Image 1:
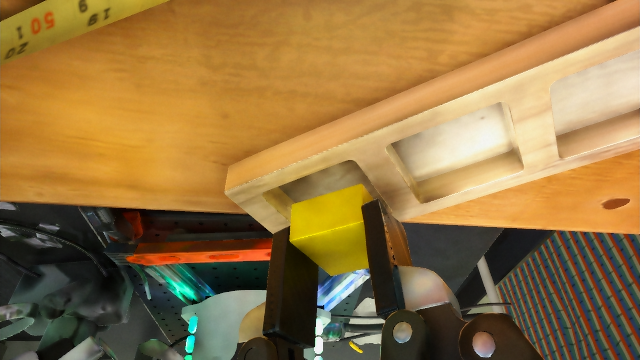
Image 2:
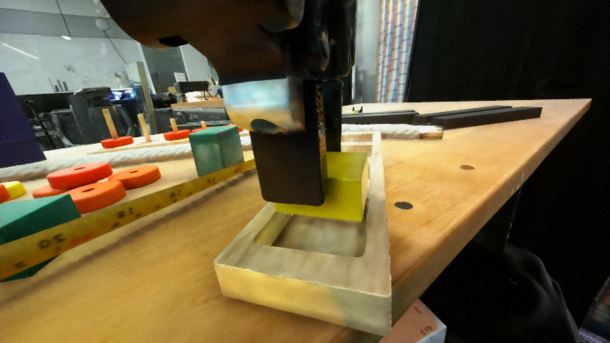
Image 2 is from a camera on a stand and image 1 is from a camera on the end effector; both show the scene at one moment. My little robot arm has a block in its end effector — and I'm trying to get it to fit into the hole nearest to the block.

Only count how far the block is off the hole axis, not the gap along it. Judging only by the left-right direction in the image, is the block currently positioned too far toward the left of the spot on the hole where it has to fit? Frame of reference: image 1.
No
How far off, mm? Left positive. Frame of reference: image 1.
-5.9 mm
